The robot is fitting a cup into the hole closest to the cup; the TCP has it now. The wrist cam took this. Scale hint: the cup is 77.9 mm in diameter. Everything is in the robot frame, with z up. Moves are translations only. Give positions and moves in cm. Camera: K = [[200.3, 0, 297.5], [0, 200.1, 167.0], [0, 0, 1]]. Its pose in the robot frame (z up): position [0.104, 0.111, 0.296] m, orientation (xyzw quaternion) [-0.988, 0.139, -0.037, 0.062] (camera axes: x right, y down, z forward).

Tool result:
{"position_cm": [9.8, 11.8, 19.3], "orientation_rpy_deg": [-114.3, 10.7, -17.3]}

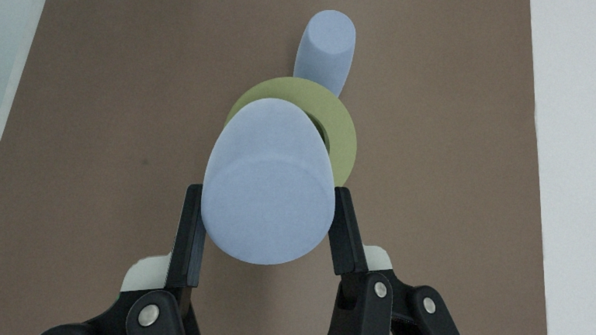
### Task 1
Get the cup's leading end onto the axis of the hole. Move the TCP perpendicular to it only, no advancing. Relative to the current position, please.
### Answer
[1.1, -1.0, -0.2]
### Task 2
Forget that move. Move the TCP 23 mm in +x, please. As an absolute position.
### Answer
[12.1, 11.8, 19.3]
